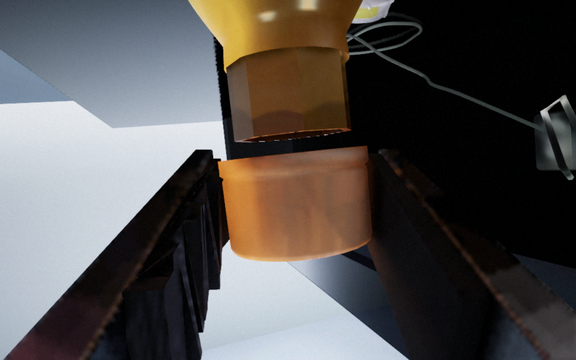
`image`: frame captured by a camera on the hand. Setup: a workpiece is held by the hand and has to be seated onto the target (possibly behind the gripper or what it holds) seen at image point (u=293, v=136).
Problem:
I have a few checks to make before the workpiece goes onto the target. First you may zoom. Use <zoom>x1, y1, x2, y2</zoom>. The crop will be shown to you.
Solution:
<zoom>200, 70, 420, 290</zoom>
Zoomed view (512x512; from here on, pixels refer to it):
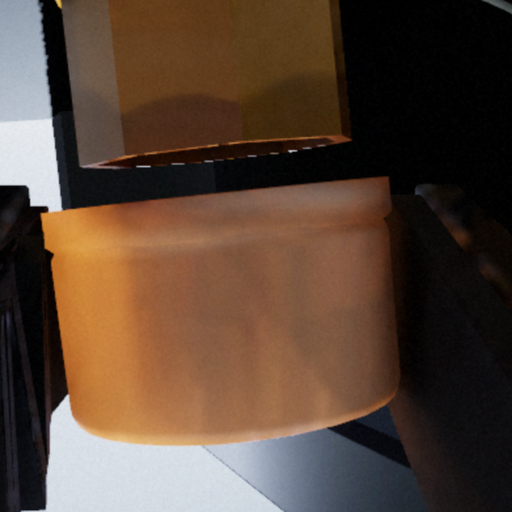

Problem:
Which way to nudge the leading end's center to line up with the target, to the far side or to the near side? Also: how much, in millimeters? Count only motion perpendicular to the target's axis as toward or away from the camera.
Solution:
Can't tell exactly from this view: probably between 4.0 mm to the near side and 6.0 mm to the far side. A closer look or another angle would help.

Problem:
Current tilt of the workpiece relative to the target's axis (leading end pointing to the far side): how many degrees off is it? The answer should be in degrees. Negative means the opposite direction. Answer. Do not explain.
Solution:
0
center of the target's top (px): [217, 154]
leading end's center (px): [213, 195]
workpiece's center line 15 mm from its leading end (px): [231, 359]
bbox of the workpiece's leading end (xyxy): [41, 176, 388, 213]
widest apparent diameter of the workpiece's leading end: 349 px
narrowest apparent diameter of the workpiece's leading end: 7 px
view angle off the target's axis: 87 degrees
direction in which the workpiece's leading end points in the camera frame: [-0.11, -0.99, -0.06]
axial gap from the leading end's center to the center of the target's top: 3.8 mm
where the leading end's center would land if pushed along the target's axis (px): [209, 154]
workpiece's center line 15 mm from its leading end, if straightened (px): [230, 358]
